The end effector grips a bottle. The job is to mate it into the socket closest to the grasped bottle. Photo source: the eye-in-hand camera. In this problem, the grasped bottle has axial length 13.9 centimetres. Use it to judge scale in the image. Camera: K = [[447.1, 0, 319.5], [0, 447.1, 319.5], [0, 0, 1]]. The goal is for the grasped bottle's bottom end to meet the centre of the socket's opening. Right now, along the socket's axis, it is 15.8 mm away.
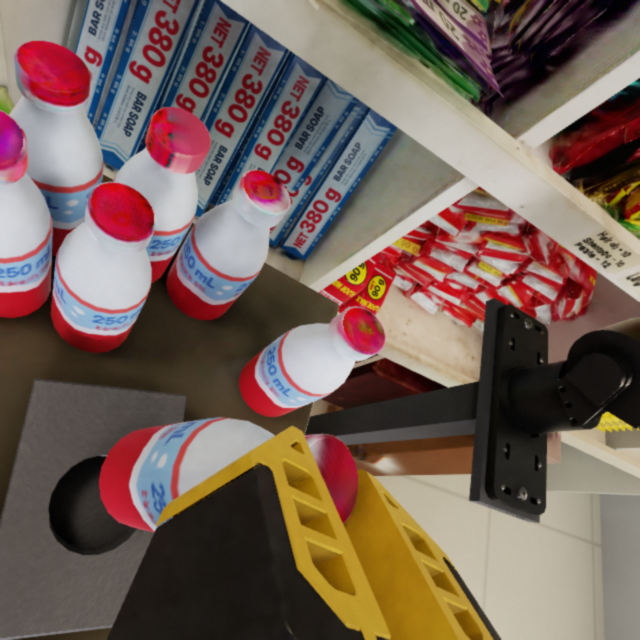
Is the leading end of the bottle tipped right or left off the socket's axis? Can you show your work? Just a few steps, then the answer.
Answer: Leading end at (143, 475)
50 mm back along its center line: (188, 477)
If it were straight, that would be at (162, 477)
The difference has a component of 26.4 px right
At about 2.39 px/mm, that's 26.4 / 2.39 = 11.0 mm
Its rear end leans asin(11.0 / 50) = 13° that way, so its leading end points left
So: Left
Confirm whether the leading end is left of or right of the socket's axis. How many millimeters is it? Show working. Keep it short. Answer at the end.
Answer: Leading end at (143, 475), socket at (100, 503)
Gap along the axis ≈ 15.8 mm
Pushed straight in, it lands at (138, 475)
Its miss has a component of 34.4 px right
Scale that way ≈ 2.04 px/mm
Offset = 34.4 / 2.04 = 16.9 mm
So: Right, 16.9 mm
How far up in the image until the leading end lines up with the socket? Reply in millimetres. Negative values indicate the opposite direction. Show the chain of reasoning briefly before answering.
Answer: Leading end at (143, 475), socket at (100, 503)
Gap along the axis ≈ 15.8 mm
Pushed straight in, it lands at (138, 475)
Its miss has a component of 27.4 px up in the image
Scale that way ≈ 2.04 px/mm
Offset = 27.4 / 2.04 = 13.4 mm
So: -13.4
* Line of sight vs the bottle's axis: 22°
